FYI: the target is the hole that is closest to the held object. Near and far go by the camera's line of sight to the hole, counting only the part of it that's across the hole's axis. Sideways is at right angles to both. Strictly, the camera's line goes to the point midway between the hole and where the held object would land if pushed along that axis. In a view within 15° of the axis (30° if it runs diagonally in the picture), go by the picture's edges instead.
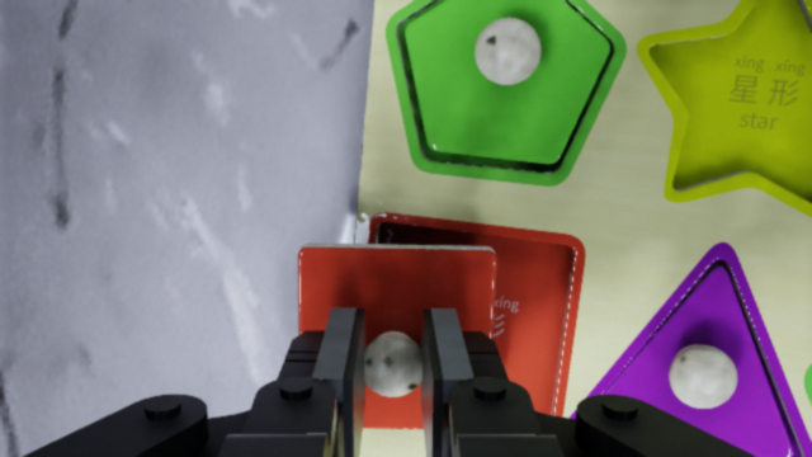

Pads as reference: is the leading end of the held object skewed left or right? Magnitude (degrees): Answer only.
0°
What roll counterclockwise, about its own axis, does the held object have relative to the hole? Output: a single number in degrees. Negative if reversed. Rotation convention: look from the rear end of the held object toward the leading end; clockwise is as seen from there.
4
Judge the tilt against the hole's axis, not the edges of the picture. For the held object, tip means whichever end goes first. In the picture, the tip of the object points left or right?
left
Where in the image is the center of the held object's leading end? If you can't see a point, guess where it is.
(395, 335)
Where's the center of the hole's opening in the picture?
(463, 328)
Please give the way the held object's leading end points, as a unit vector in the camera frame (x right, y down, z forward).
[0.00, -0.25, 0.97]
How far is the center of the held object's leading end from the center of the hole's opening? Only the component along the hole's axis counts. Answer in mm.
8.0 mm
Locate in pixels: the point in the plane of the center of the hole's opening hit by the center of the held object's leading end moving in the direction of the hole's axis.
(401, 325)
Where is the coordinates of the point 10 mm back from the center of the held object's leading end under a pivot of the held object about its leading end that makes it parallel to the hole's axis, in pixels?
(387, 350)
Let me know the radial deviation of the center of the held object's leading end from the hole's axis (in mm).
14.0
